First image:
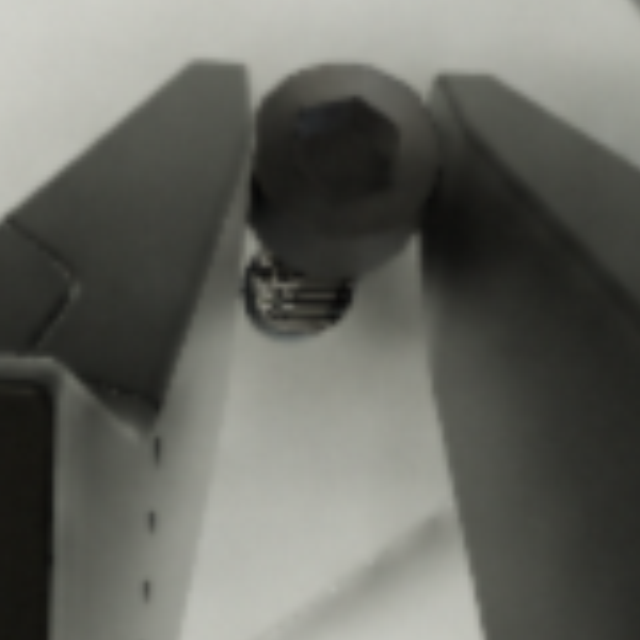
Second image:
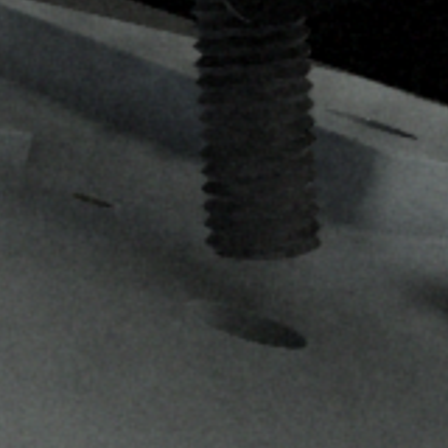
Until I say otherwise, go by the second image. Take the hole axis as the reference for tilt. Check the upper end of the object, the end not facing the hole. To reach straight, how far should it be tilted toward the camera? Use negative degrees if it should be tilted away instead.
-6°
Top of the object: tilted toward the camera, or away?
Toward
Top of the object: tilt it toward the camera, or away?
Away
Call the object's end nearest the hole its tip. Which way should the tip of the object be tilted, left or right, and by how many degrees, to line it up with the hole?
Left, 20 degrees
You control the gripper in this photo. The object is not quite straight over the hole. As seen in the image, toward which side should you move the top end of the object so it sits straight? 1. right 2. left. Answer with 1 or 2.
1
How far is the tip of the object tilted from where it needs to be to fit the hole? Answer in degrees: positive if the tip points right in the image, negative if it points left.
+20°
